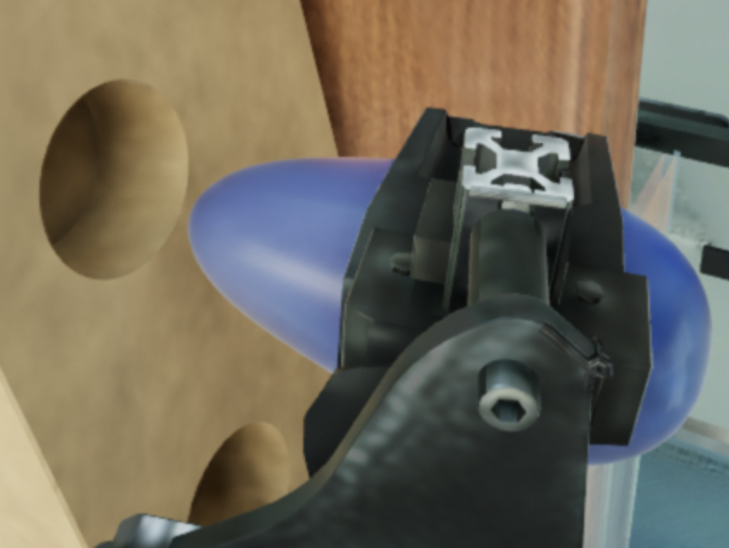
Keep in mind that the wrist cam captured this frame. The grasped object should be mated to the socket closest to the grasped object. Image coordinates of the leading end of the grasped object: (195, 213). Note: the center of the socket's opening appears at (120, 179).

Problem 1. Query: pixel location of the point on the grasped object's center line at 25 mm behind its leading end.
(336, 256)
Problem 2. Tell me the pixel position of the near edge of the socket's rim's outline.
(42, 165)
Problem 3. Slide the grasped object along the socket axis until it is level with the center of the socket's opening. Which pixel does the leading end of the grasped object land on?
(126, 200)
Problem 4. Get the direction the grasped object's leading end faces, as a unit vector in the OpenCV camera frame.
[-0.92, -0.23, 0.31]
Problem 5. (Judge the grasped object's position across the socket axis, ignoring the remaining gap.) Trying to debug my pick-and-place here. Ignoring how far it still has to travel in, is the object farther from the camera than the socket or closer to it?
Farther
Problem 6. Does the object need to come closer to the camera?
Yes.
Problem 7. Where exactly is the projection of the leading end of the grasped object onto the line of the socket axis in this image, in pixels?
(189, 191)
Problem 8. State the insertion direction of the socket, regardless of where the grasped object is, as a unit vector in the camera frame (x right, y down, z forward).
[-0.87, -0.09, 0.49]
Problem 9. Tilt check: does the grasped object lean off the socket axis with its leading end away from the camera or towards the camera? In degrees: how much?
12° towards
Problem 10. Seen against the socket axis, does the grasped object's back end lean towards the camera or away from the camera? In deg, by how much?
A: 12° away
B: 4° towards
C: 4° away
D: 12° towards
A
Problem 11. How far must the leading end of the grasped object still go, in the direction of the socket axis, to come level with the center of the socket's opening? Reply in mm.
14.9 mm
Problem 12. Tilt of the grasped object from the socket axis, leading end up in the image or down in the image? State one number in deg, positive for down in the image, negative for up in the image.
-6
